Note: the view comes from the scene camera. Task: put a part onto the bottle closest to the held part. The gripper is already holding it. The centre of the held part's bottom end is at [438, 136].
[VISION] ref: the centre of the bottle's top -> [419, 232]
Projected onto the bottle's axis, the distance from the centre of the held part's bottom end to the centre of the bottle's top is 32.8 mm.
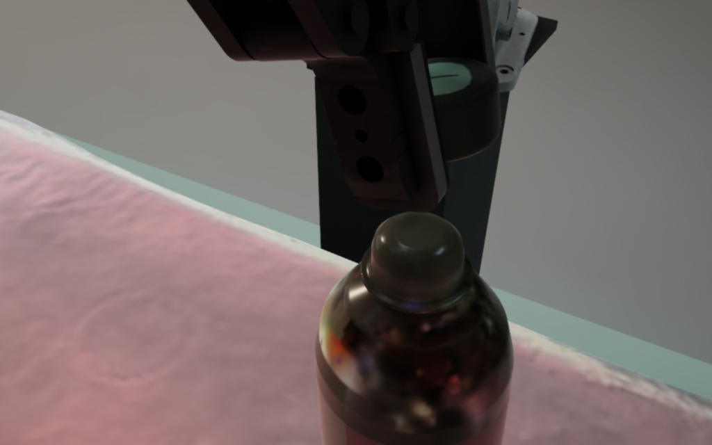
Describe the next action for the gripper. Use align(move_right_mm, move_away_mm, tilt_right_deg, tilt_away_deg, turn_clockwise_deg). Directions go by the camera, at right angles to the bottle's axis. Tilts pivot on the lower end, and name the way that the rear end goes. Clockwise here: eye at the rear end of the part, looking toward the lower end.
align(-2.8, 2.2, 8, -5, 0)
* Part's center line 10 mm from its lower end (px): [436, 99]
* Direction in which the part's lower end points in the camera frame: [0.13, 0.82, 0.56]
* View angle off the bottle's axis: 49 degrees
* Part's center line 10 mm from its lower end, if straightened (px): [442, 100]
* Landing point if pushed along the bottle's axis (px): [428, 238]
